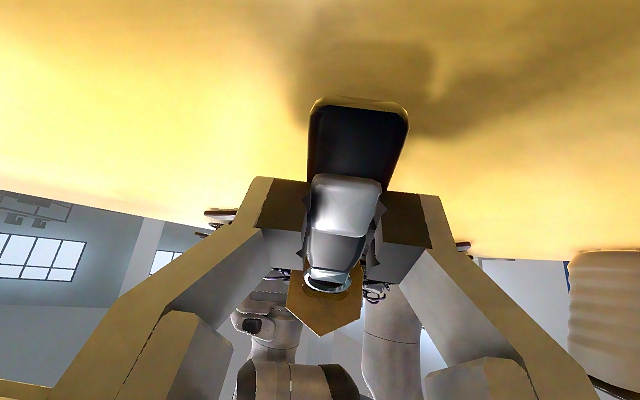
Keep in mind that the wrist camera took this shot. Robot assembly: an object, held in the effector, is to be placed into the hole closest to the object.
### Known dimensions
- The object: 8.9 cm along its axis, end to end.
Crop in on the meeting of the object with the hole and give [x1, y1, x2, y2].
[220, 140, 480, 400]
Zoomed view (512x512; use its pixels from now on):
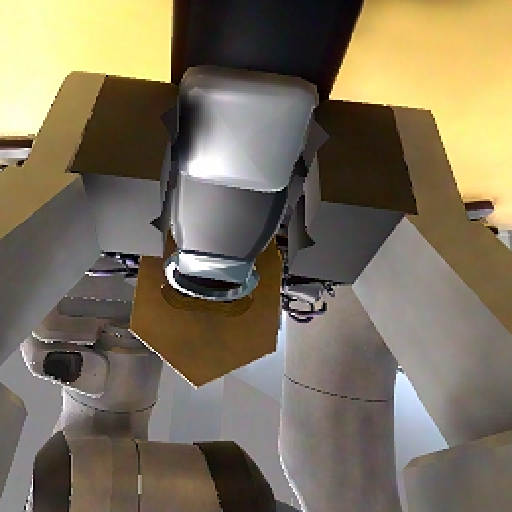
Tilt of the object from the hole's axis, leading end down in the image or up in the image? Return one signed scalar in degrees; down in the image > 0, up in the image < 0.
26
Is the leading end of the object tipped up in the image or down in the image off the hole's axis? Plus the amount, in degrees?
Down, 26°
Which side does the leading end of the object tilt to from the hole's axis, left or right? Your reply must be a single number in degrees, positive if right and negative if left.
-5
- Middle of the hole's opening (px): (206,295)
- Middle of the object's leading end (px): (207,295)
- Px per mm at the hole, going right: 4.1
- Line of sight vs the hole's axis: 5°
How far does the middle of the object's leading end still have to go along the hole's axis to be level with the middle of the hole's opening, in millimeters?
Unclear when looking along the axis: probably 0 to 10 mm. A look from the side would help.
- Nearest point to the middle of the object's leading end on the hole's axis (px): (206,296)
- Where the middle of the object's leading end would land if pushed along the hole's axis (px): (207,294)
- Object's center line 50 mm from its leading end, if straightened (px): (204,329)
